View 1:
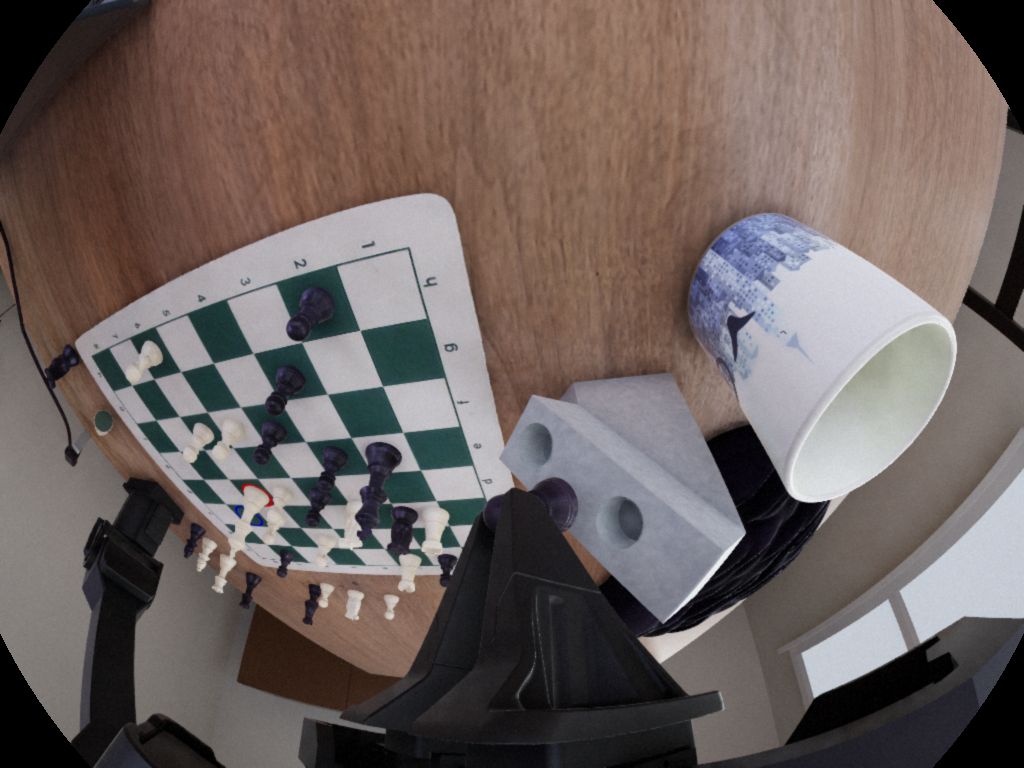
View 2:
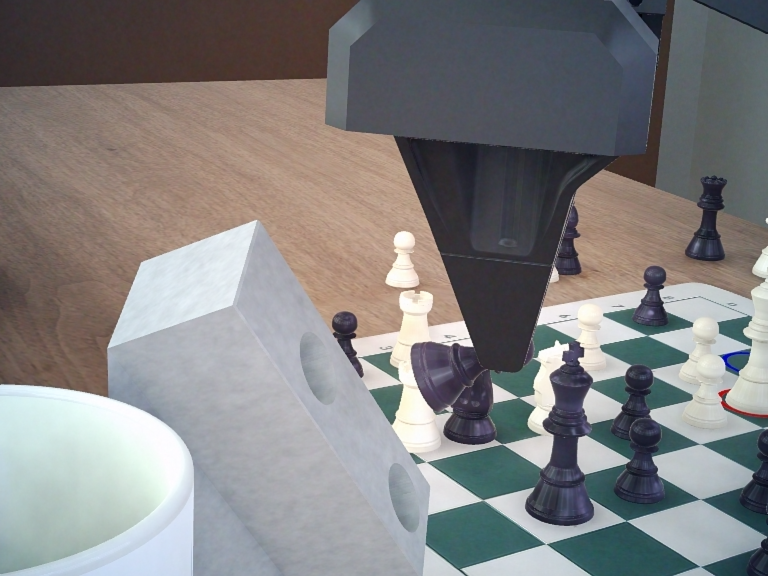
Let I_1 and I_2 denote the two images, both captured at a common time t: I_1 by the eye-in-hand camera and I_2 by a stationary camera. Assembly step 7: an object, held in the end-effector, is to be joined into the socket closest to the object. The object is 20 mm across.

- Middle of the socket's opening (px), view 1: (618, 522)
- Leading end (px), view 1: (554, 505)
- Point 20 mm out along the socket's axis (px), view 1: (590, 529)
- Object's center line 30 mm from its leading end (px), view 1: (492, 515)
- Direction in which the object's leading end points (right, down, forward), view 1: [0.69, 0.12, 0.71]
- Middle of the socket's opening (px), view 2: (318, 368)
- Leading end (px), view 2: (426, 377)
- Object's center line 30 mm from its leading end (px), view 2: (527, 341)
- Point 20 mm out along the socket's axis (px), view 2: (383, 347)
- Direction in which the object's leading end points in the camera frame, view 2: [-0.88, 0.35, 0.33]
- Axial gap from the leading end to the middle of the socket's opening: 26.5 mm
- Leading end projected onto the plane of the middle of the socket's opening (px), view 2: (341, 403)
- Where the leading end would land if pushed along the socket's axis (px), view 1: (595, 500)
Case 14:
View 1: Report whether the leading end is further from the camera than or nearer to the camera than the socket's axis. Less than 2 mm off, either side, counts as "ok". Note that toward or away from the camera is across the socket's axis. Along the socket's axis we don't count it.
Further
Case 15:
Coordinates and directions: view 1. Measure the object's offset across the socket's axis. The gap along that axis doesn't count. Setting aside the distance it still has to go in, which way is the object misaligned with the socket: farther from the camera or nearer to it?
Farther
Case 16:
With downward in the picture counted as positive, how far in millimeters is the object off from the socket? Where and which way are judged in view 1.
-10.5 mm
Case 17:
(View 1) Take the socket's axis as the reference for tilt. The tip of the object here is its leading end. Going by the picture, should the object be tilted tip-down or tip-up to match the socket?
tip-down
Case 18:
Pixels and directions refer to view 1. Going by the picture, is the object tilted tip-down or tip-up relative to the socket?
tip-up
